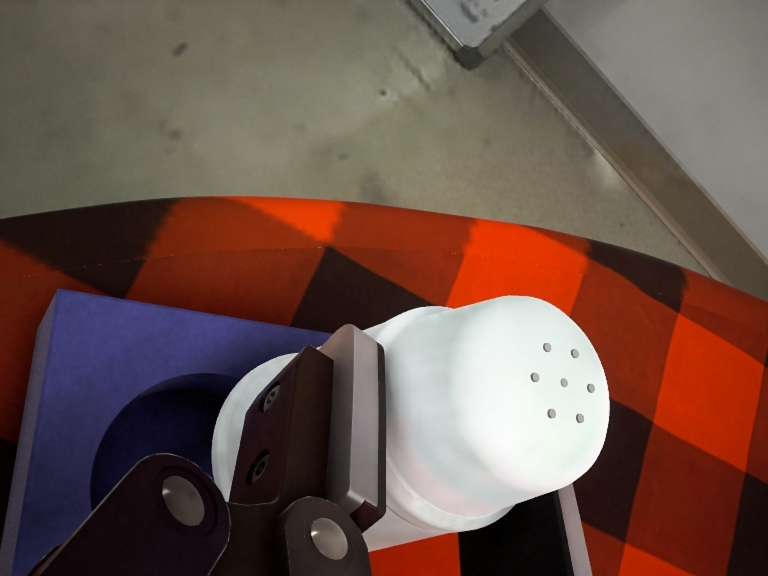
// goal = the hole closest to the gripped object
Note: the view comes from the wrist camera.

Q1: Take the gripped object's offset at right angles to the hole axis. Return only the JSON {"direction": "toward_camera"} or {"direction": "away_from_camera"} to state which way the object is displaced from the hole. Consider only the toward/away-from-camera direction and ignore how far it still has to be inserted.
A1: {"direction": "away_from_camera"}

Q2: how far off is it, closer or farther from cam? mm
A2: farther, 19.2 mm

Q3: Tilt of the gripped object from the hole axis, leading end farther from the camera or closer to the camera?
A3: Closer

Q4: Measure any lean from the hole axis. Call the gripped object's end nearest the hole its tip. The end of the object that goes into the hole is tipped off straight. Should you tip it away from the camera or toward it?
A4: away

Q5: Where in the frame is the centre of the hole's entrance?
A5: (207, 483)

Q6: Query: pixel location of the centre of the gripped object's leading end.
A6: (308, 458)

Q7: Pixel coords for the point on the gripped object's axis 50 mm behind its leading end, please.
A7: (462, 413)

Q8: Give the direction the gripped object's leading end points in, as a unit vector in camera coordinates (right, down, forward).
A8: [-0.56, 0.29, 0.77]

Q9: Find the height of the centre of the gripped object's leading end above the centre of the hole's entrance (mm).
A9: 7.5 mm

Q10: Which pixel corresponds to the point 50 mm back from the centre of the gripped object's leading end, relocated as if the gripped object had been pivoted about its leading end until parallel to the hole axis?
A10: (426, 425)

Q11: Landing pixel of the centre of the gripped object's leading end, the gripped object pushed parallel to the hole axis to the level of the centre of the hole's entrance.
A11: (295, 462)
